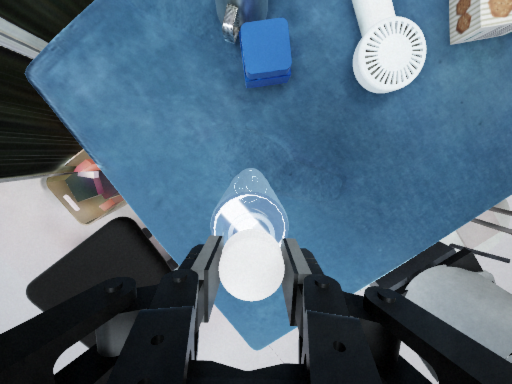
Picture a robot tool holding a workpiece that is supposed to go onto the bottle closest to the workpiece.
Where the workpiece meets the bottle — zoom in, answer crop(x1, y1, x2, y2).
crop(190, 190, 310, 310)
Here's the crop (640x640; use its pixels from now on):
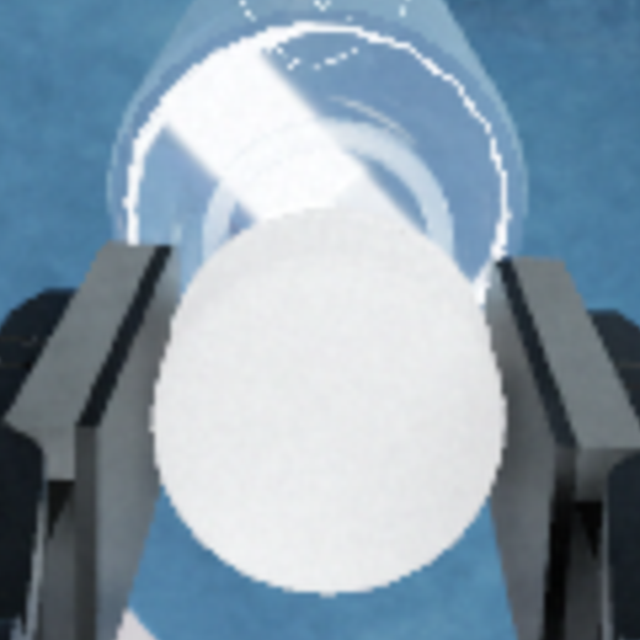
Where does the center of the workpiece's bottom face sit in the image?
(329, 364)
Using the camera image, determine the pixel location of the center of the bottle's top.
(327, 248)
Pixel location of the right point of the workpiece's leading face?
(490, 365)
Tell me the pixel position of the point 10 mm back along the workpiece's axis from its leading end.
(329, 407)
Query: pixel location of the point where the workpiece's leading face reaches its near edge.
(331, 206)
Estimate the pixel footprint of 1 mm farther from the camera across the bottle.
7.6
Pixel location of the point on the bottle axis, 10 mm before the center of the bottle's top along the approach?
(327, 280)
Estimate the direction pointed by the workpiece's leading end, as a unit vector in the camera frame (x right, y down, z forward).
[-0.02, -0.10, 1.00]
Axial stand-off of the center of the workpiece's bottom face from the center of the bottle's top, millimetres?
30.6 mm
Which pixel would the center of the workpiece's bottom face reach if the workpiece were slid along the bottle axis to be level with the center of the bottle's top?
(330, 248)
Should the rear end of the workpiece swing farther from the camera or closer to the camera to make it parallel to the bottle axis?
farther
